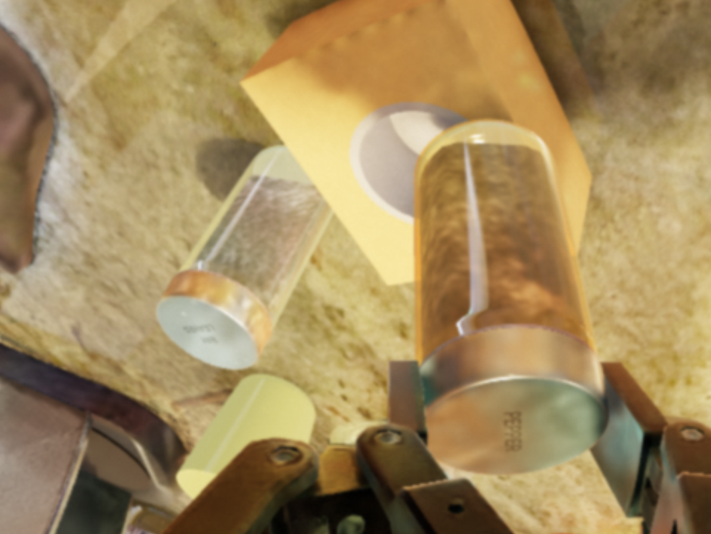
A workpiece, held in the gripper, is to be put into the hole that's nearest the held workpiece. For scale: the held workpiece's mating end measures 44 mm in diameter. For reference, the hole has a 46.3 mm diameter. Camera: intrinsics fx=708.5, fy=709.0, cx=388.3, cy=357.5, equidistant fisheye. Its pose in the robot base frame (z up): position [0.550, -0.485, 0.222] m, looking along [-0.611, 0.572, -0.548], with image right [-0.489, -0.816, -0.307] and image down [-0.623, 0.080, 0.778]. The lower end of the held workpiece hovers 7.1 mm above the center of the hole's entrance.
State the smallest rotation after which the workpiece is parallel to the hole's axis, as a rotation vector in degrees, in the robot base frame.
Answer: [-15, 7, 0]
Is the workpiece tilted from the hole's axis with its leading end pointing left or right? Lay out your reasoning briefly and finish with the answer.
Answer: Leading end at (484, 173)
50 mm back along its center line: (499, 293)
If it were straight, that would be at (442, 289)
The difference has a component of 52.9 px right
At about 3.82 px/mm, that's 52.9 / 3.82 = 13.8 mm
Its back end leans asin(13.8 / 50) = 16° that way, so its leading end points left
=> Left
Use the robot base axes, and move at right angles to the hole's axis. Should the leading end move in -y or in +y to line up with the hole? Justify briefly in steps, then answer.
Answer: Move right ≈ -17.7 mm, along [-0.69, -0.72, 0.00]
Move away from the camera ≈ 14.2 mm, along [-0.72, 0.69, 0.00]
y: -17.7 × -0.72 + 14.2 × 0.69 = 22.5 mm
=> +y
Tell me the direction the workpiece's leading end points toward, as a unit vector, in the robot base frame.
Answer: [0.13, 0.26, -0.96]
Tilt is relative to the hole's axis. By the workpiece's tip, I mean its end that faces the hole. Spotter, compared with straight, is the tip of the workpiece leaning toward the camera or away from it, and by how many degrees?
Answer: Away from the camera, 6°
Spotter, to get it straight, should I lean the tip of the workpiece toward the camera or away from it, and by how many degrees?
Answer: Toward the camera, 6°
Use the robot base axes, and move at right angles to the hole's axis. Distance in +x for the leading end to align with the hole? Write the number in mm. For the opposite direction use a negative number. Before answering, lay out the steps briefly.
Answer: Move right ≈ -17.7 mm, along [-0.69, -0.72, 0.00]
Move away from the camera ≈ 14.2 mm, along [-0.72, 0.69, 0.00]
x: -17.7 × -0.69 + 14.2 × -0.72 = 2.0 mm
=> 2.0
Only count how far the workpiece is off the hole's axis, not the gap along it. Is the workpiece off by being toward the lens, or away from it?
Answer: Toward the lens, 14.2 mm.
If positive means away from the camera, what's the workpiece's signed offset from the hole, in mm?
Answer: -14.2 mm
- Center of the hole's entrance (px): (425, 170)
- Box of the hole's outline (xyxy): [359, 111, 494, 222]
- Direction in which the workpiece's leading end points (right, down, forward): [0.02, -0.80, 0.60]
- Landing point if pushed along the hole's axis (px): (489, 160)
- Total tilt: 17°
